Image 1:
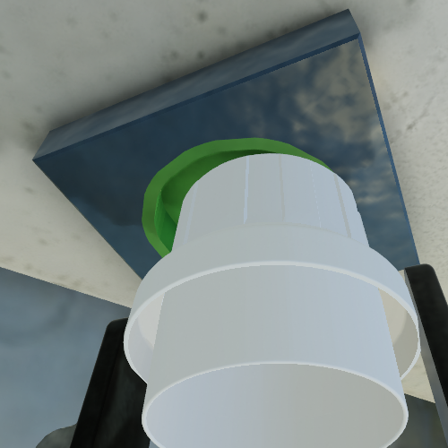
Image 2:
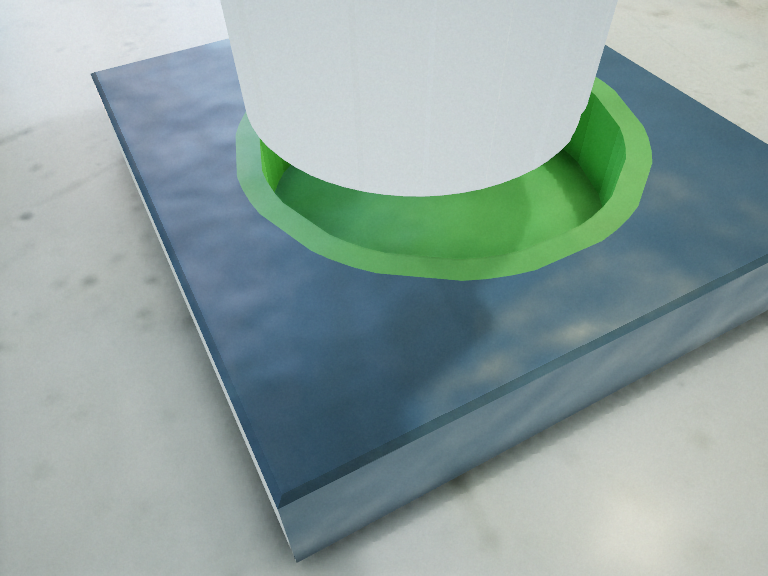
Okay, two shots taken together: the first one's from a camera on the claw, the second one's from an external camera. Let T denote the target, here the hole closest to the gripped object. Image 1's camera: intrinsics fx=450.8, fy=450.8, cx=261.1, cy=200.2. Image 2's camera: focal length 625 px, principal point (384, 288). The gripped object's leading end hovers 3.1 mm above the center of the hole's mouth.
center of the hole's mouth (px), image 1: (246, 224)
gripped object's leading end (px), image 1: (269, 223)
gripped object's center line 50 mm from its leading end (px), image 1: (273, 366)
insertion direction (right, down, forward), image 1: [-0.02, -0.66, 0.75]
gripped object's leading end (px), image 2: (413, 92)
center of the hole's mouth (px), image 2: (439, 130)
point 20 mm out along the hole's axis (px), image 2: (445, 14)
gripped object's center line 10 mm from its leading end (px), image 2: (415, 37)
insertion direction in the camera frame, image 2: [0.02, 0.67, 0.74]
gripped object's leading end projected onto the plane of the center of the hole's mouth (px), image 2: (413, 107)
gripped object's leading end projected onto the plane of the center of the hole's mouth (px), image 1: (268, 217)

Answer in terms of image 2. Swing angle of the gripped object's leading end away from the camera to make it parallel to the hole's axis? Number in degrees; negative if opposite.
-0.8

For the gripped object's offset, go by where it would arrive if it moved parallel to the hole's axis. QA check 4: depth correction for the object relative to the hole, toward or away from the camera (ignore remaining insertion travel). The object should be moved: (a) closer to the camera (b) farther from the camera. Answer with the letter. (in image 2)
a

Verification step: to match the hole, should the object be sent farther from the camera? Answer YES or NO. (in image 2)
NO
